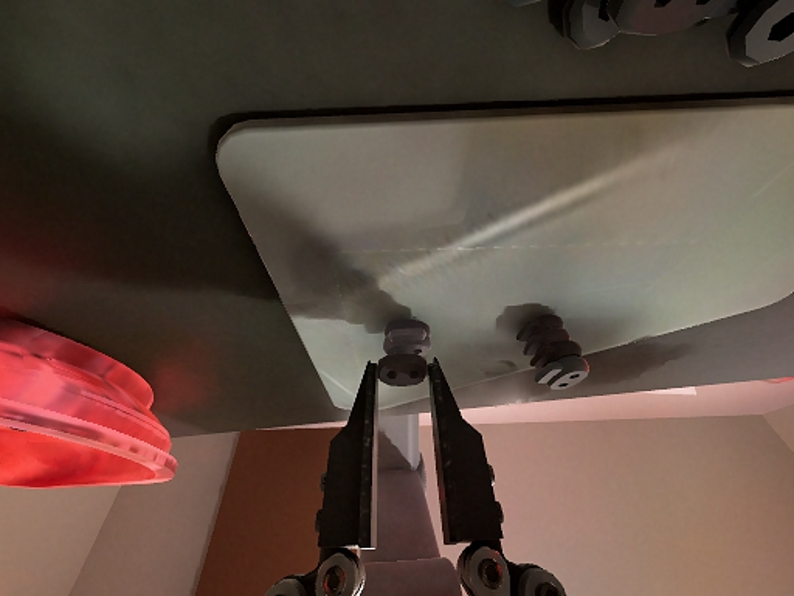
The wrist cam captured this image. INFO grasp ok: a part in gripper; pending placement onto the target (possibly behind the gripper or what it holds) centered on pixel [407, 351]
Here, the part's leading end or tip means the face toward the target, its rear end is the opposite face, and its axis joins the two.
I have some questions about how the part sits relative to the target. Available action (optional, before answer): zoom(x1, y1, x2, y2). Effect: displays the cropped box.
zoom(340, 270, 500, 430)
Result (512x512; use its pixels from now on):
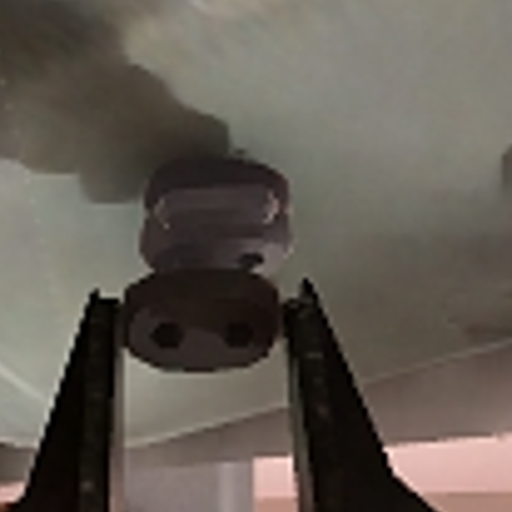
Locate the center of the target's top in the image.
(219, 261)
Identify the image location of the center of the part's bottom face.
(200, 302)
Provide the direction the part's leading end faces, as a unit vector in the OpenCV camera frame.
[-0.02, -0.37, 0.93]
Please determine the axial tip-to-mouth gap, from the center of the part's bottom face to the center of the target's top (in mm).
6.3
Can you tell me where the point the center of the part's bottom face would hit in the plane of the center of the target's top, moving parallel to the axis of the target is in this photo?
(197, 262)
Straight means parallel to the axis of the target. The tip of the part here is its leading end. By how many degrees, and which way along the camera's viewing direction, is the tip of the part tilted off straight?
28.3° away from the camera
